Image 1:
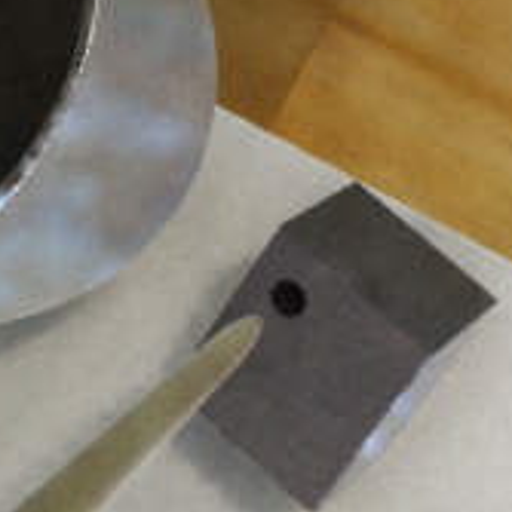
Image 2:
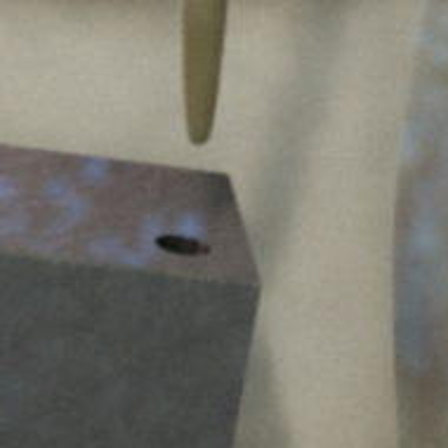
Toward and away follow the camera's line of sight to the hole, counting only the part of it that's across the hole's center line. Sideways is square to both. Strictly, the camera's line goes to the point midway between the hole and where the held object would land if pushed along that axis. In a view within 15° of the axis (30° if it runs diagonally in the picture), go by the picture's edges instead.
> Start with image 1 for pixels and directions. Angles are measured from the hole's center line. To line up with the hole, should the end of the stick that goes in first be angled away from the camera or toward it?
toward

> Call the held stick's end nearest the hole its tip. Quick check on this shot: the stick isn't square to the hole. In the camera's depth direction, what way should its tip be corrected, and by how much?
Toward the camera, 20.4°

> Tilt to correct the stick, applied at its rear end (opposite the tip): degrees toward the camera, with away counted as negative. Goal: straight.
-20.4°
